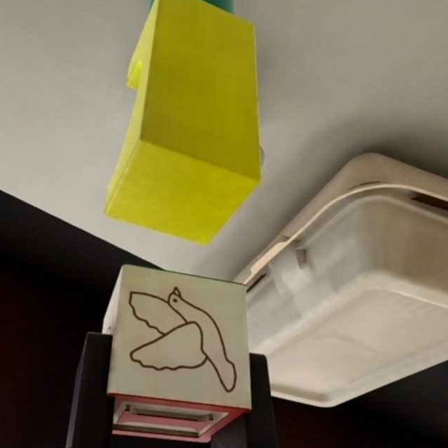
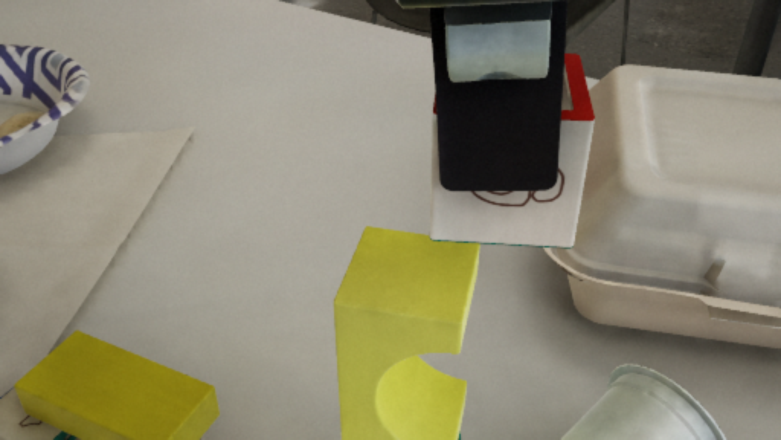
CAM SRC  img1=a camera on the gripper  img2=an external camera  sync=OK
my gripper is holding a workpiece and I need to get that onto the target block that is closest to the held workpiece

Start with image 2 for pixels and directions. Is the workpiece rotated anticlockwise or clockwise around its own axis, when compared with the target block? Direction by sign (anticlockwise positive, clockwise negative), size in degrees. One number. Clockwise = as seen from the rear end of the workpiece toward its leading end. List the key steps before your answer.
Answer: Across its leading end, its midline runs from [433, 200] to [567, 207]
Matched to the target block, that would run from [434, 196] to [567, 212]
So it's rolled about 7° anticlockwise
So: +7
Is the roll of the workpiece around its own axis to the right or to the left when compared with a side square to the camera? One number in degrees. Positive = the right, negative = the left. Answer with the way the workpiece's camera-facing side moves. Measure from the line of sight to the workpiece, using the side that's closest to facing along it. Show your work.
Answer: Across its leading end, its midline runs from [433, 200] to [567, 207]
Square to the camera, that would run from [433, 198] to [567, 210]
So it's rolled about 4° to the right
So: +4
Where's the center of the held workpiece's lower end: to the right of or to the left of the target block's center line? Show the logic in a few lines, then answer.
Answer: Leading end at [499, 204], target block at [410, 269]
Gap along the axis ≈ 17.3 mm
Pushed straight on, it lands at [492, 264]
Its miss has a component of 82.2 px to the right
Scale that way ≈ 4.26 px/mm
Offset = 82.2 / 4.26 = 19.3 mm
So: right
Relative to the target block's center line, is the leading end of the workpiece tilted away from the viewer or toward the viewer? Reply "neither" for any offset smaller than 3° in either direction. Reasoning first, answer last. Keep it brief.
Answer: Leading end at [499, 204]
10 mm back along its center line: [503, 166]
If it were straight, that would be at [504, 166]
The difference has a component of 0.2 px away from the viewer
At about 2.47 px/mm, that's 0.2 / 2.47 = 0.1 mm
Its rear end leans asin(0.1 / 10) = 1° that way, so its leading end points toward the viewer
So: neither
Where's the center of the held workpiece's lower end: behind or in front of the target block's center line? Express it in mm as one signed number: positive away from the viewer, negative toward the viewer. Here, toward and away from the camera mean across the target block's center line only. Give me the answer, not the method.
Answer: +4.4
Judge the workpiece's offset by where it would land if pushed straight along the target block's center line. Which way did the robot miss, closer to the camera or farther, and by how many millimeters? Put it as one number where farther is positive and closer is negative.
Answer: +4.4 mm
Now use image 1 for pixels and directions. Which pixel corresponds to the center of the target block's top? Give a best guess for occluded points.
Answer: [178, 200]
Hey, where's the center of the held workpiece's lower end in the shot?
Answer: [170, 302]
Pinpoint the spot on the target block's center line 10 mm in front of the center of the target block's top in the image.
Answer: [175, 234]
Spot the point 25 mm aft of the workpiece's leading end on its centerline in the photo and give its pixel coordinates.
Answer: [165, 400]
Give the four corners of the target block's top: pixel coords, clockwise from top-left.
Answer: [139, 138], [263, 181], [207, 246], [101, 217]
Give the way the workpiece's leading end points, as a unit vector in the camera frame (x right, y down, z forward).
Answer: [0.02, -0.84, 0.54]
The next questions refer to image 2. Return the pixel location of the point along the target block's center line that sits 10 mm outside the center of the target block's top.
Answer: [411, 235]
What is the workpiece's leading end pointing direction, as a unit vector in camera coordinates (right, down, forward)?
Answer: [0.01, 0.81, 0.59]
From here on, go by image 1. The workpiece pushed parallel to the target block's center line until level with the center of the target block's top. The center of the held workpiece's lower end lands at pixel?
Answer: [174, 246]
